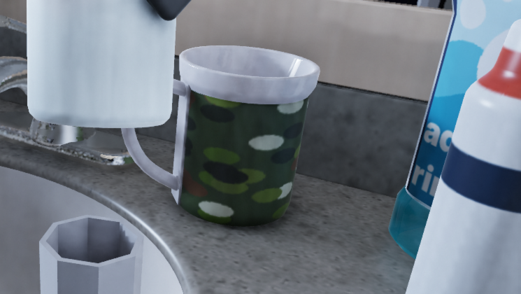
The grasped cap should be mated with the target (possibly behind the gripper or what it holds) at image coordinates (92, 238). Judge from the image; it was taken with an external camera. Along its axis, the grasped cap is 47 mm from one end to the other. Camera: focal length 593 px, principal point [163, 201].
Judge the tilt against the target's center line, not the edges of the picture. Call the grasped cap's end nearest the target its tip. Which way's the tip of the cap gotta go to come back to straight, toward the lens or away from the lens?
Away
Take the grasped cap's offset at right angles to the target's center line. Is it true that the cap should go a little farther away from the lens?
Yes
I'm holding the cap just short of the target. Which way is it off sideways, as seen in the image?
Right.
